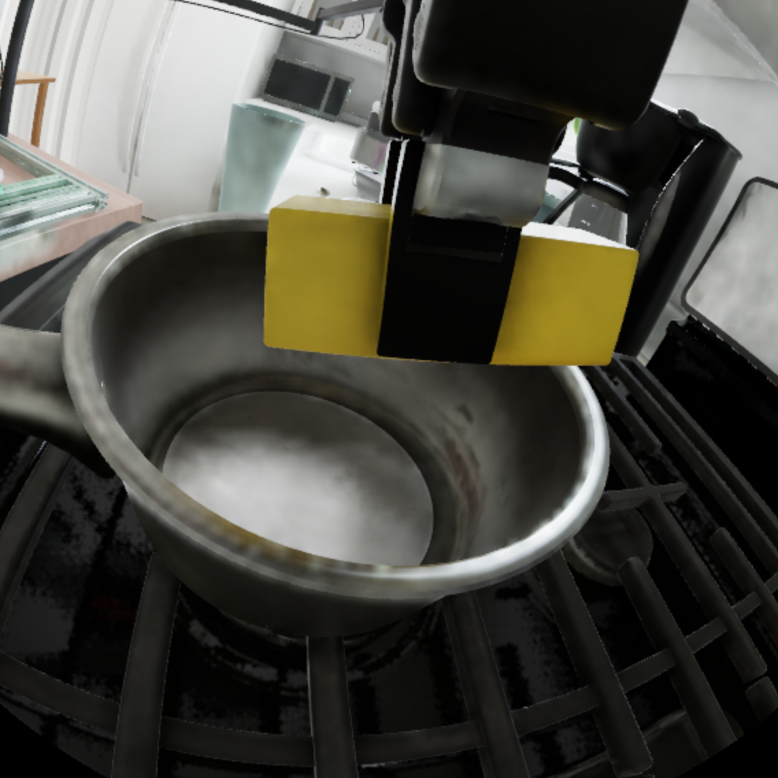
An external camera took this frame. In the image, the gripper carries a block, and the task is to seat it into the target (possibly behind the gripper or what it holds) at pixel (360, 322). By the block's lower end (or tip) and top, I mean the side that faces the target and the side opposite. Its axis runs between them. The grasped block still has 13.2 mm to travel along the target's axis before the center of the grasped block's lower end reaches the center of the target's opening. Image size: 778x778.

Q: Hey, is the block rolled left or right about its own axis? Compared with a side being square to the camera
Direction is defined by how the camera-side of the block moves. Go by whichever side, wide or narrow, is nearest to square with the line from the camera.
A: Right

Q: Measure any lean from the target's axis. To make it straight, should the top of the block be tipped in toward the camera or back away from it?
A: It should be tipped 4 degrees in toward the camera.

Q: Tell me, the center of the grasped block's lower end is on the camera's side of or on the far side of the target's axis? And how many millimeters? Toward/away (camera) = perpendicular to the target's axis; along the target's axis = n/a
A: 15.1 mm to the camera's side

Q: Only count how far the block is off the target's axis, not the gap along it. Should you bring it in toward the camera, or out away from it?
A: Out away from it

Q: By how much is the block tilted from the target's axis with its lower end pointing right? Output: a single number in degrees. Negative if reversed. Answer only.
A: 14

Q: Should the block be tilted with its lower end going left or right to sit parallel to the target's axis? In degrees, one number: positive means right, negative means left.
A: -14

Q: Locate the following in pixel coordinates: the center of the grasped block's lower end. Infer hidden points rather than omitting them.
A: (442, 337)

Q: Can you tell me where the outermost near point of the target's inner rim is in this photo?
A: (226, 523)

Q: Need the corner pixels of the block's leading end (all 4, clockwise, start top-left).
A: (285, 302), (561, 323), (610, 366), (262, 348)

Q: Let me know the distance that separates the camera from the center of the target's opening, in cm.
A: 11.6 cm

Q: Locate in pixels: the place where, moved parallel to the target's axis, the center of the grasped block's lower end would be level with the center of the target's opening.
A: (421, 380)
